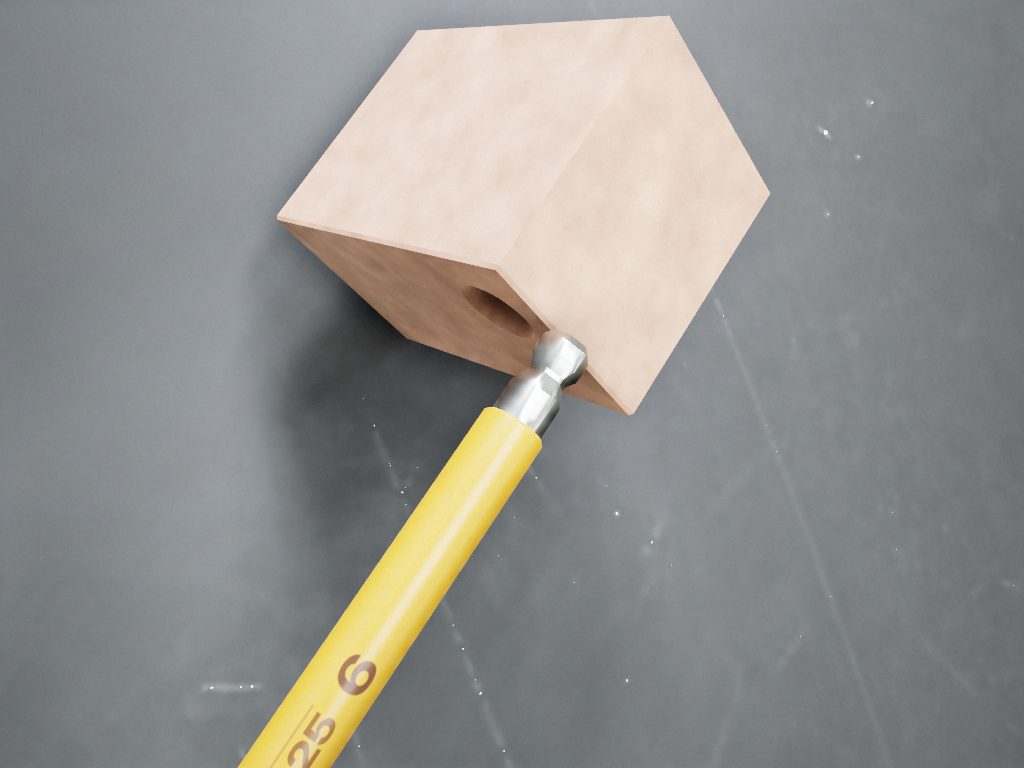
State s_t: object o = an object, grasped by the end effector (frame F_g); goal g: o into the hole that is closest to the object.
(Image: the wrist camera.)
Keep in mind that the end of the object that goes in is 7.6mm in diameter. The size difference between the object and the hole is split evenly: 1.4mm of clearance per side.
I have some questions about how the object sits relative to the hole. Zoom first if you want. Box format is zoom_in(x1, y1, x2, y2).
zoom_in(350, 130, 810, 590)
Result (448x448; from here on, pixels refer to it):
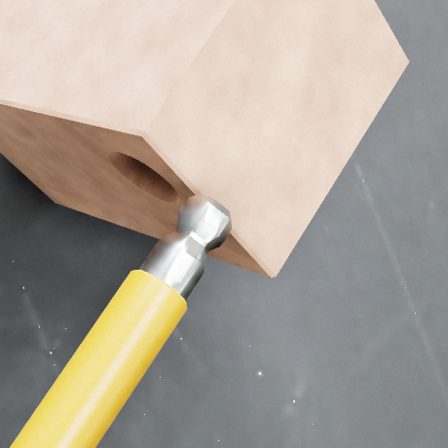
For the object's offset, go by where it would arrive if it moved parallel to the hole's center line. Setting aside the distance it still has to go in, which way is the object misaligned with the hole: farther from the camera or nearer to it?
Nearer
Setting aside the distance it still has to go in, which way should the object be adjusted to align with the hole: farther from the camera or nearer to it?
Farther
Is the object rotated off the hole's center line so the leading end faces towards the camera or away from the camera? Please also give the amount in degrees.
away, 2°
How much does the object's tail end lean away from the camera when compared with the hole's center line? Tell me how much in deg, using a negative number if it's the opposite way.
-2
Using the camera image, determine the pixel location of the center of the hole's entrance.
(144,177)
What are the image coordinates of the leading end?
(215,206)
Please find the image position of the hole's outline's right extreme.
(179,201)
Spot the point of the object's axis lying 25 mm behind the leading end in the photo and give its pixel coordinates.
(92,387)
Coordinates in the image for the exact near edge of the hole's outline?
(149,166)
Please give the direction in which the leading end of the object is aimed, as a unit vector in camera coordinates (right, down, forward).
[0.55, -0.80, 0.25]
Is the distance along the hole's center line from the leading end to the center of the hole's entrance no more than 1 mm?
yes
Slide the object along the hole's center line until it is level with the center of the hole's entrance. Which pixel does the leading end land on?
(218,202)
